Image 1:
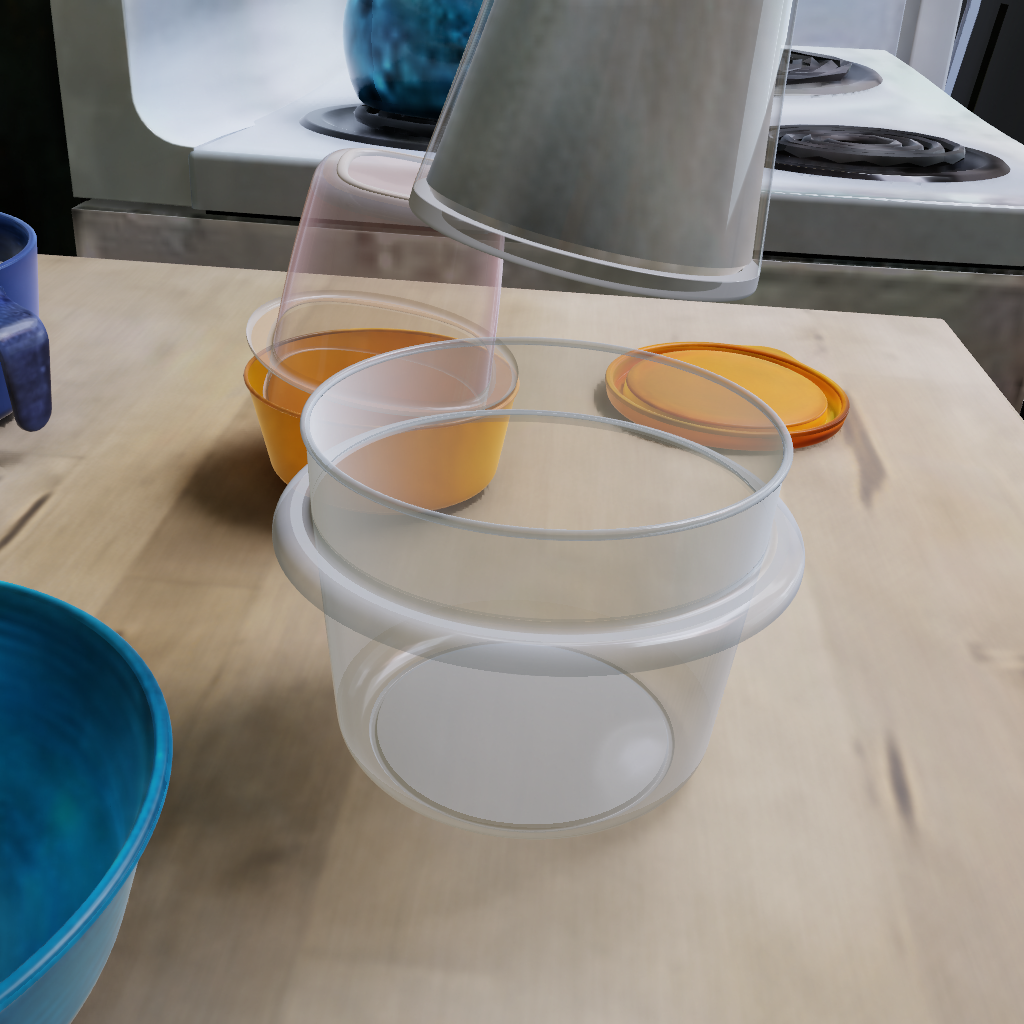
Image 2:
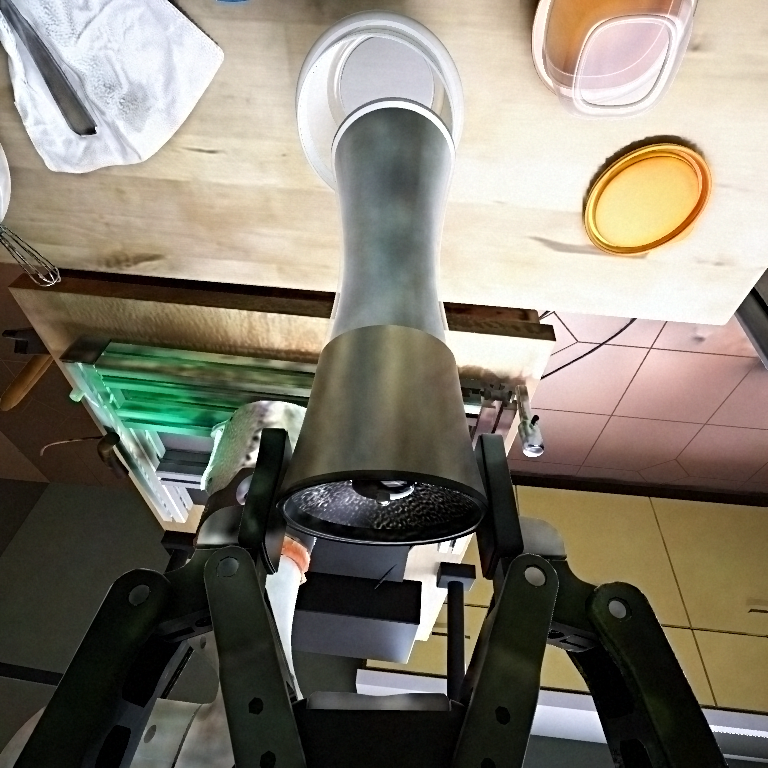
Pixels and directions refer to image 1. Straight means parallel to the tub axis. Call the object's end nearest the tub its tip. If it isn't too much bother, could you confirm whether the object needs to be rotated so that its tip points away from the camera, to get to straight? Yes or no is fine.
Yes

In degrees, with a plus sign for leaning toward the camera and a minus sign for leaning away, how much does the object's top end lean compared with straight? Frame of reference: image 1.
-4°

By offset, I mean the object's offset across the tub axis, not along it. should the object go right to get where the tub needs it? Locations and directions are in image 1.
no

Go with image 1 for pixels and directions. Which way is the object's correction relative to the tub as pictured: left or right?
Left

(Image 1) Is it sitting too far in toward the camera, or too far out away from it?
Too far out away from it

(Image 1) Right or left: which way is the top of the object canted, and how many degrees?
Right, 10 degrees

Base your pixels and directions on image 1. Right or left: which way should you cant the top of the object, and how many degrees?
Left, 10 degrees
